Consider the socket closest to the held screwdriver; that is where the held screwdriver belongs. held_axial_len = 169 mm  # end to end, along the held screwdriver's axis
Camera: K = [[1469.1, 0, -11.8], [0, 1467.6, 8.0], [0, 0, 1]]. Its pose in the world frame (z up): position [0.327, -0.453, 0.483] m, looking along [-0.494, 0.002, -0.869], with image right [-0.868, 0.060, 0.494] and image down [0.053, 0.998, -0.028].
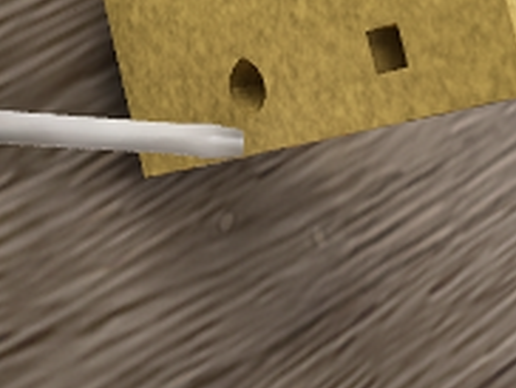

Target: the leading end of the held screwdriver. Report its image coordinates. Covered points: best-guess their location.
(241, 143)
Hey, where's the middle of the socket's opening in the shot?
(247, 88)
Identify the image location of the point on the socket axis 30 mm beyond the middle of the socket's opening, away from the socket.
(101, 116)
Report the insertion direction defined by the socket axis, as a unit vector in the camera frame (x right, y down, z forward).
[0.86, -0.12, 0.49]
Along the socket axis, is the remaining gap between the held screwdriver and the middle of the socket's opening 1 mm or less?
yes
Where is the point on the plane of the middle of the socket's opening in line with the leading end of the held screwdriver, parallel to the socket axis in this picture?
(244, 142)
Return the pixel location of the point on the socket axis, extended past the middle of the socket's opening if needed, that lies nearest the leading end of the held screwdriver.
(244, 88)
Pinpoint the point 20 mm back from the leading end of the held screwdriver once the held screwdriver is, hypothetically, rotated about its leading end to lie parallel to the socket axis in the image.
(147, 163)
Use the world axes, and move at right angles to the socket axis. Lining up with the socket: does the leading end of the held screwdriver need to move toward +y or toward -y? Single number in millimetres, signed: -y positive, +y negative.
9.5
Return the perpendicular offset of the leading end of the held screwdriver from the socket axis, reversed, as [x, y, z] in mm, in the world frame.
[0.7, -9.5, 2.5]
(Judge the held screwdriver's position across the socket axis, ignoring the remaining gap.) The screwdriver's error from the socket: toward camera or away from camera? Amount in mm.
Away from camera, 4.0 mm.
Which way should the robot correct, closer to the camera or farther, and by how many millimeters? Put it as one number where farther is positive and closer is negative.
-4.0 mm
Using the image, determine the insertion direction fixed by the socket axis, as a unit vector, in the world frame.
[-1.00, -0.07, 0.00]
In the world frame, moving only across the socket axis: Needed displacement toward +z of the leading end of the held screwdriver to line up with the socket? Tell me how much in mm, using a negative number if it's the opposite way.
2.5
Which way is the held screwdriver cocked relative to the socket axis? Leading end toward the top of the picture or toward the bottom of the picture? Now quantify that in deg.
12° down
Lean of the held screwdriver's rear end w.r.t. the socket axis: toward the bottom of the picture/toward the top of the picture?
up
